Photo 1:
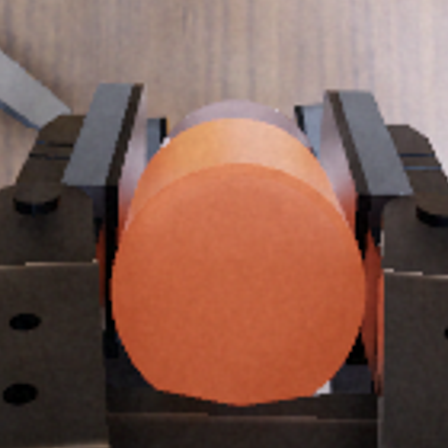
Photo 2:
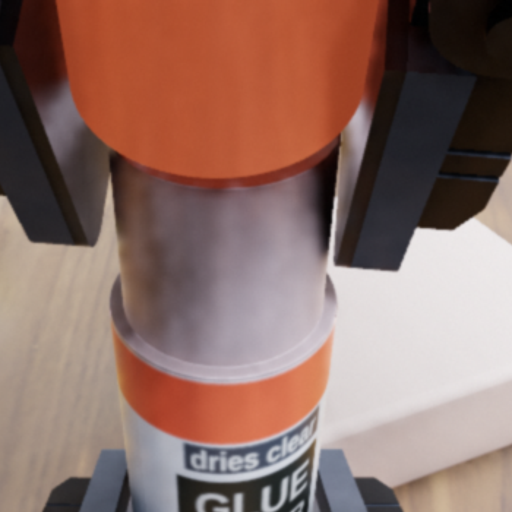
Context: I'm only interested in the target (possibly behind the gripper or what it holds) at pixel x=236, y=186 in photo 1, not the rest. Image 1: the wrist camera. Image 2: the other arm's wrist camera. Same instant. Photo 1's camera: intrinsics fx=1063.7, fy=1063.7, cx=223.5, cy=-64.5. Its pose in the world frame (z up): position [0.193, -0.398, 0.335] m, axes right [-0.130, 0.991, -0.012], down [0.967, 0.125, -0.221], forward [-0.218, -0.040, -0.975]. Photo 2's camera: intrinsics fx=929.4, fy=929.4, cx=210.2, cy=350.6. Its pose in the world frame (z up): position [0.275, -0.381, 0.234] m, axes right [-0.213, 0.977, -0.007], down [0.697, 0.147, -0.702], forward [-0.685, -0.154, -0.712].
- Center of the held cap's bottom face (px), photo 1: (233, 221)
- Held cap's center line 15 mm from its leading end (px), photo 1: (236, 255)
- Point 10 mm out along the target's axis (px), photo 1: (236, 186)
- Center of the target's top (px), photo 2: (223, 119)
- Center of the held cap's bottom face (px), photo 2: (217, 69)
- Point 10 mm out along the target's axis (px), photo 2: (224, 25)
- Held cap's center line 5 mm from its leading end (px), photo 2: (217, 24)
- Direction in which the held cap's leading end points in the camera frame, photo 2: [0.00, 0.53, 0.85]
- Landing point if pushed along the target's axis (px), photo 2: (217, 143)
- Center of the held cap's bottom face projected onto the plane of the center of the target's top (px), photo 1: (234, 219)
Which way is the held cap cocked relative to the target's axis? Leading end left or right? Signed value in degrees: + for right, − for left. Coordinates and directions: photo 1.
-1
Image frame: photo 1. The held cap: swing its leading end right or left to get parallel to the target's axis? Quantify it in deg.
1° right
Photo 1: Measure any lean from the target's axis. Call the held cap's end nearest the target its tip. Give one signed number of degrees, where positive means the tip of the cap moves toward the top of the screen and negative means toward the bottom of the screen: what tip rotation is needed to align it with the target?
-12
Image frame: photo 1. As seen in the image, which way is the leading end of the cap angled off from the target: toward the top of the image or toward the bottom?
top
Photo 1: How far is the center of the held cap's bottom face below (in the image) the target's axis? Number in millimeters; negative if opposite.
4.4
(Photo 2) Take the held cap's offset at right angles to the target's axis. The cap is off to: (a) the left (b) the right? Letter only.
a
